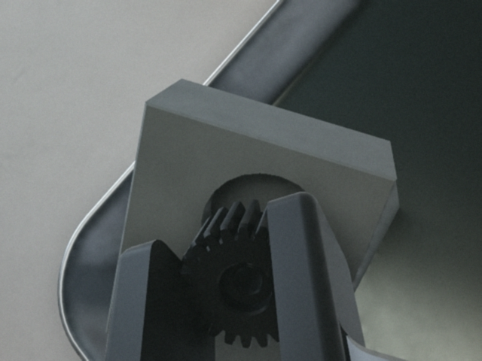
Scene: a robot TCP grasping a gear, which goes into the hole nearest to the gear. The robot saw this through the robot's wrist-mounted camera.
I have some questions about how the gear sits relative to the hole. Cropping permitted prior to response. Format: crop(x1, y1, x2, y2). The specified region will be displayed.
crop(160, 120, 370, 330)
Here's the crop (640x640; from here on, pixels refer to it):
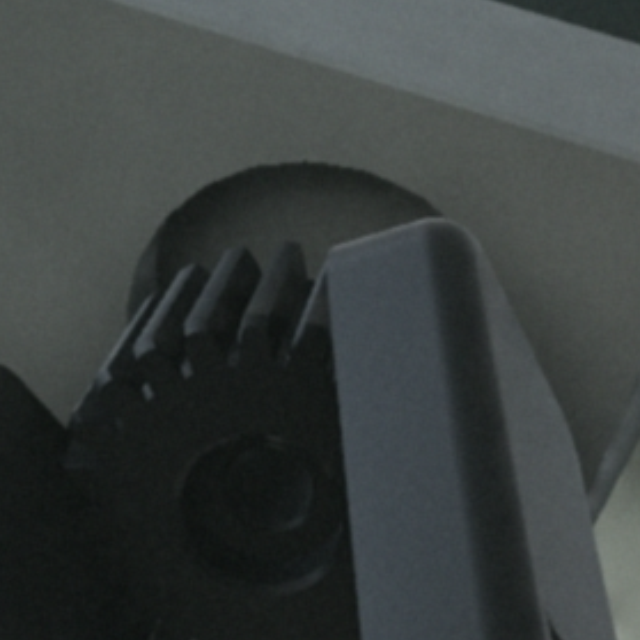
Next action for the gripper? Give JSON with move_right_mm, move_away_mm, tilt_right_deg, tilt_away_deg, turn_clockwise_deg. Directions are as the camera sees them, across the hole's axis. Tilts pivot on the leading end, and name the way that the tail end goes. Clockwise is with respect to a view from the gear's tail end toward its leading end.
{"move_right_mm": -0.3, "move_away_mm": -1.6, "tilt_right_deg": 0, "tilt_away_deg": 5, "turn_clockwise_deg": 0}
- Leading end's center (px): [293, 416]
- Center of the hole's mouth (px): [314, 343]
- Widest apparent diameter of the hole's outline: 388 px
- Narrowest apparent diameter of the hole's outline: 339 px
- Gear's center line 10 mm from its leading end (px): [264, 499]
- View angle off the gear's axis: 27 deg
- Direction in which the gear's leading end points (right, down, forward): [0.18, -0.29, 0.94]
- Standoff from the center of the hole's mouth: 0.61 cm
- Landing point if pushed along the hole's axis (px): [311, 366]
